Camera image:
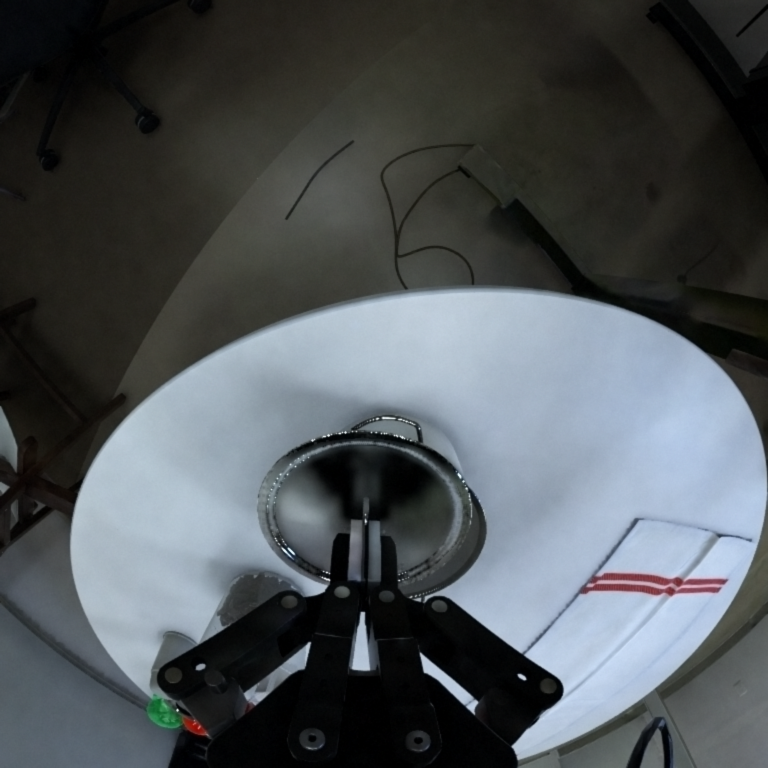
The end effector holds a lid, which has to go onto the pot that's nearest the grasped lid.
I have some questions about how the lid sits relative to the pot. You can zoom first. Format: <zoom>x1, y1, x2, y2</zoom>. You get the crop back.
<zoom>200, 260, 620, 680</zoom>
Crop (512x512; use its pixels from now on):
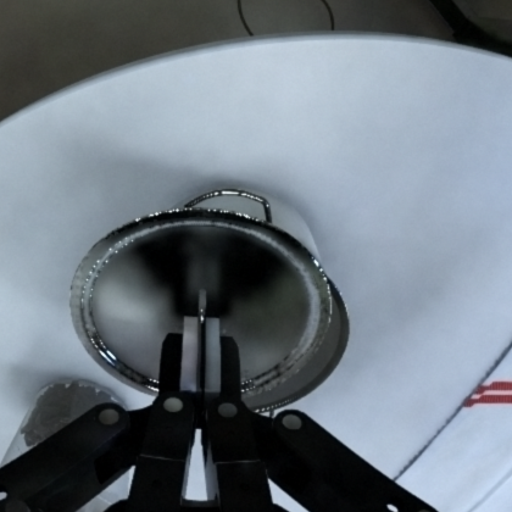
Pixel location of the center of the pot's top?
(235, 344)
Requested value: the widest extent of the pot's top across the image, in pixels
230
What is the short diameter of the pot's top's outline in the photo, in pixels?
171
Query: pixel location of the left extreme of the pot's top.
(118, 343)
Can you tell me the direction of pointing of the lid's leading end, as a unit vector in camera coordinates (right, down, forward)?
[-0.02, -0.36, 0.93]
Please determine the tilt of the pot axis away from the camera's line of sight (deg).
41.8
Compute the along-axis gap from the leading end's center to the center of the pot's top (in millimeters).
4.7
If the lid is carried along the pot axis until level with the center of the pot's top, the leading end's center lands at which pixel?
(200, 310)
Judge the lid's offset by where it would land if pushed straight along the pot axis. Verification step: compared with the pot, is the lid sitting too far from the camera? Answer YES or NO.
NO
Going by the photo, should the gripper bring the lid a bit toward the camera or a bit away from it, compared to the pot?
A bit away from the camera, 18.5 mm.
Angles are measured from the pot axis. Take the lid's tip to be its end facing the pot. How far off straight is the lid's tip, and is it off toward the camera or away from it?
3.2°, toward the camera
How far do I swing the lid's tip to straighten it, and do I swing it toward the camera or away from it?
3.2°, away from the camera
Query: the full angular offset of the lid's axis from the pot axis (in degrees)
3.2
